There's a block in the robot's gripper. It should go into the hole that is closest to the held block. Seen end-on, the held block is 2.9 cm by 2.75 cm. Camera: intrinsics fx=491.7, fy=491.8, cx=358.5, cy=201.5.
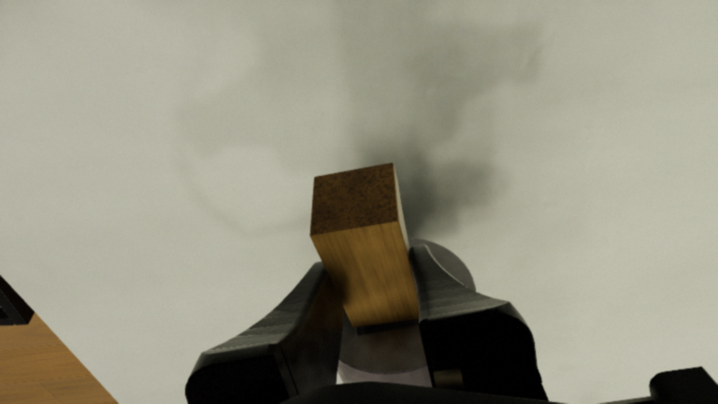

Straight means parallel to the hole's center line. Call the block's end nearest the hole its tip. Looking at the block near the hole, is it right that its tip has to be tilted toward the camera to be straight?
Yes

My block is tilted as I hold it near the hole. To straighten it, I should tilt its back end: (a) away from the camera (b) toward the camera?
a

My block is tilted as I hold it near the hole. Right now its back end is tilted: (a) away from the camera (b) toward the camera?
b

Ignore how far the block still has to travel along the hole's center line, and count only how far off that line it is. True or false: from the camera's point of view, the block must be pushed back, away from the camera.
False

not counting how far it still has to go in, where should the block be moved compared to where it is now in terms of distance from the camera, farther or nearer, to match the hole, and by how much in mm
nearer, 1.9 mm

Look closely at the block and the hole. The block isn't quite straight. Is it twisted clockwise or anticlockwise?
clockwise

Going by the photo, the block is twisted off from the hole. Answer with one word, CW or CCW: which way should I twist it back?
CCW

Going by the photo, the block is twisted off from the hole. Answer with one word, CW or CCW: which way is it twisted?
CW

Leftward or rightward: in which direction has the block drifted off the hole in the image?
Leftward
